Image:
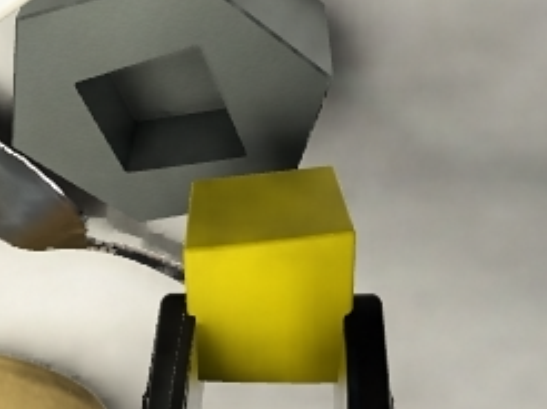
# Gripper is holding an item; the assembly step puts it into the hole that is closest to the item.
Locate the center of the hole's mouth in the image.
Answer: [160, 117]
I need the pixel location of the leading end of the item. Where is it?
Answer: [264, 238]
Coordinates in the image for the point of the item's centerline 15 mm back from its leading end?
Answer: [267, 276]
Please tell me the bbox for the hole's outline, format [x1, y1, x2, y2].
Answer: [74, 45, 243, 171]
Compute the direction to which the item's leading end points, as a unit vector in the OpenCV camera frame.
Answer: [0.04, -0.20, 0.98]
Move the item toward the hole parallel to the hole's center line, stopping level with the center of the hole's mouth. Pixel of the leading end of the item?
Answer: [265, 159]
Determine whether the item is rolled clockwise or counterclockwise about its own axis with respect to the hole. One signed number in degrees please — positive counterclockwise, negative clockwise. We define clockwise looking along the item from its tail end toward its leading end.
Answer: -16
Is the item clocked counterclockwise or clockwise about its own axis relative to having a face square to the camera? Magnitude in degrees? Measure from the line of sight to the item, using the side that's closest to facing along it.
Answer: 3° clockwise
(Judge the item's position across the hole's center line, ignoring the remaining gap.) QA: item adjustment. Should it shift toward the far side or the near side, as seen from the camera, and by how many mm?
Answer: Near side, 10.2 mm
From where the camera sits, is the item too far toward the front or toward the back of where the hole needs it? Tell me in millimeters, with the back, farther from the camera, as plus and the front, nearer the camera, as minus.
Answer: +10.2 mm
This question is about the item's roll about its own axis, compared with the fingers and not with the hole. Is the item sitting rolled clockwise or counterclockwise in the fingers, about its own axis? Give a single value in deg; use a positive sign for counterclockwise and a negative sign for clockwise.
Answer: 1
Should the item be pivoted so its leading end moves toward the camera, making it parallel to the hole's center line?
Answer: Yes
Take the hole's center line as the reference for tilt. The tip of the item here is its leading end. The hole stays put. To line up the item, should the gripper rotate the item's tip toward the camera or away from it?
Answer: Rotate the tip 25° toward the camera.
